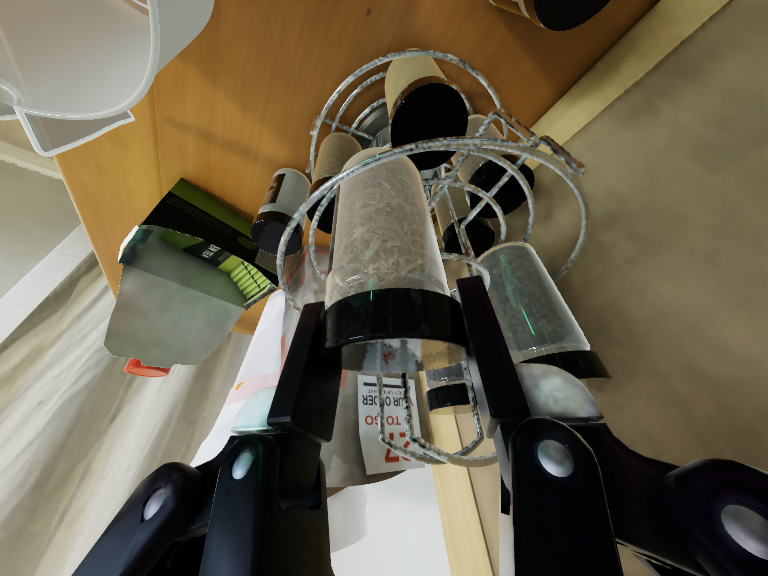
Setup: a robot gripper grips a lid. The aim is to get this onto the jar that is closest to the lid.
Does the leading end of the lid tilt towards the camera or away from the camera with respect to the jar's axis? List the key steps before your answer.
Leading end at (393, 320)
10 mm back along its center line: (395, 351)
If it were straight, that would be at (396, 350)
The difference has a component of 1.2 px away from the camera
At about 1.17 px/mm, that's 1.2 / 1.17 = 1.0 mm
Its tail end leans asin(1.0 / 10) = 6° that way, so its leading end points towards the camera
Answer: towards
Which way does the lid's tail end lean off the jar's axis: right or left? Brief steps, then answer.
Leading end at (393, 320)
10 mm back along its center line: (395, 351)
If it were straight, that would be at (396, 350)
The difference has a component of 1.3 px left
At about 3.25 px/mm, that's 1.3 / 3.25 = 0.4 mm
Its tail end leans asin(0.4 / 10) = 2° that way, so its leading end points right
Answer: left
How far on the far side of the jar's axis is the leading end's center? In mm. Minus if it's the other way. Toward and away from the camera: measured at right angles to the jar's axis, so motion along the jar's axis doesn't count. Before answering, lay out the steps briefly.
Leading end at (393, 320), jar at (388, 311)
Gap along the axis ≈ 3.5 mm
Pushed straight on, it lands at (393, 311)
Its miss has a component of 0.2 px away from the camera
Scale that way ≈ 1.46 px/mm
Offset = 0.2 / 1.46 = 0.1 mm
Answer: 0.1
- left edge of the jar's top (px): (326, 316)
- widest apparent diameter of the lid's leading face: 141 px
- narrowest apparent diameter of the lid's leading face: 54 px
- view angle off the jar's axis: 60°
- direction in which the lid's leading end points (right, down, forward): [-0.02, -0.87, 0.49]
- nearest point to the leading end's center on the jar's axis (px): (388, 321)
